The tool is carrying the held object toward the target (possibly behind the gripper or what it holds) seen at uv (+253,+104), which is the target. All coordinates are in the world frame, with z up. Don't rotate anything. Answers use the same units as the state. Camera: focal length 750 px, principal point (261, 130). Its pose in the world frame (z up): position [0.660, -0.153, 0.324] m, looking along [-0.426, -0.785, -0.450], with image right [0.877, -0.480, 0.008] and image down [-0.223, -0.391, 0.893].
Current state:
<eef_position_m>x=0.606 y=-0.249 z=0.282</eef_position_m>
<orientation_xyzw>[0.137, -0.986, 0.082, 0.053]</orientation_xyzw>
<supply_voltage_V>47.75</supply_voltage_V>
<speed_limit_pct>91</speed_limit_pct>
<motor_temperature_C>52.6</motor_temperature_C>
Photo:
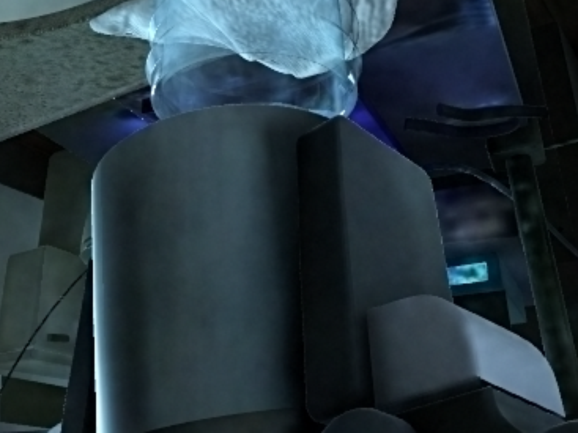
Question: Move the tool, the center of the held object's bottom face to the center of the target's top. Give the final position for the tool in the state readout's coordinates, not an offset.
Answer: x=0.608 y=-0.252 z=0.268
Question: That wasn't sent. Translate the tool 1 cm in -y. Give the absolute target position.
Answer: x=0.606 y=-0.259 z=0.282
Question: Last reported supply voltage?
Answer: 47.75 V
